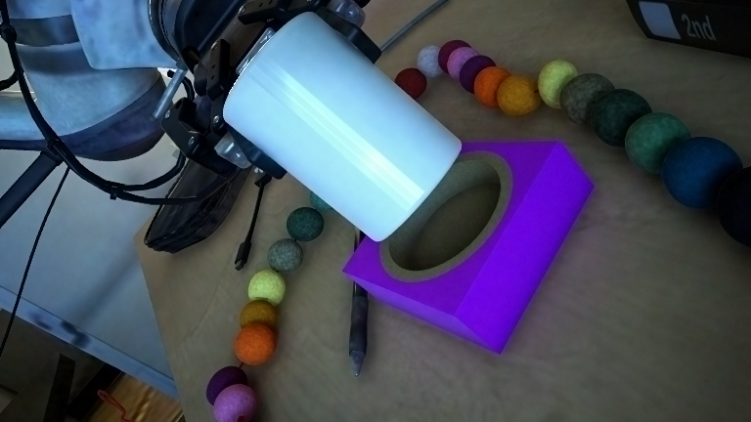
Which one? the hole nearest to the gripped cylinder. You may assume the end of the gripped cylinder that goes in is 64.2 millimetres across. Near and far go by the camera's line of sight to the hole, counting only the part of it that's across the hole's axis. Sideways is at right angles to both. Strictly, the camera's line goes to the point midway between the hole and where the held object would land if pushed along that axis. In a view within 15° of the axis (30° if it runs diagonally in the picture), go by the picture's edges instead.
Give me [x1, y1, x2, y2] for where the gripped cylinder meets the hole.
[240, 0, 570, 330]
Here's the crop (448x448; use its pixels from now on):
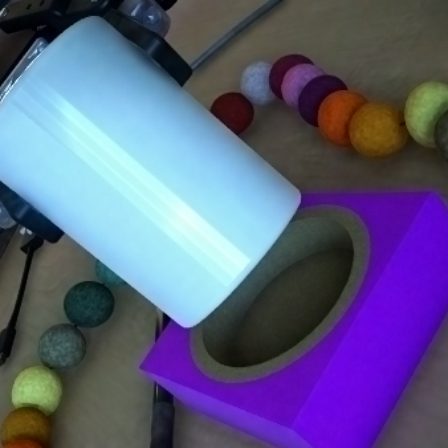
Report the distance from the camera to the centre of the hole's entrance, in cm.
26.6 cm
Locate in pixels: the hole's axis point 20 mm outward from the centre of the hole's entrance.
(239, 255)
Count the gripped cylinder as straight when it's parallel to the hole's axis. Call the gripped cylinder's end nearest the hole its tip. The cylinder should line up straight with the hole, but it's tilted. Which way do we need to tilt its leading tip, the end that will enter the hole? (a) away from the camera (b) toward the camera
a
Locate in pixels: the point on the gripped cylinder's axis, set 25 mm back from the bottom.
(190, 217)
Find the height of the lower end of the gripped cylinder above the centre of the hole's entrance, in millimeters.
16.2
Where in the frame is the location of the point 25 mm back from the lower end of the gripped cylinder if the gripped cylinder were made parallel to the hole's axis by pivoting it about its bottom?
(198, 218)
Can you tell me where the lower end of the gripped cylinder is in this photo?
(243, 262)
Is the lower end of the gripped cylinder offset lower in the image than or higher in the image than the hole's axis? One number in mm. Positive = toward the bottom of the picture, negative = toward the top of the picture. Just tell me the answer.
0.7
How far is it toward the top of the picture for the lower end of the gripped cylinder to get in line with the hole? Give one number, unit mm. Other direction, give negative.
0.7
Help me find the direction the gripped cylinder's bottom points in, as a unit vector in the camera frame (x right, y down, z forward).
[0.76, 0.64, 0.08]
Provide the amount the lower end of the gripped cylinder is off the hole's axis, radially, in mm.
1.0
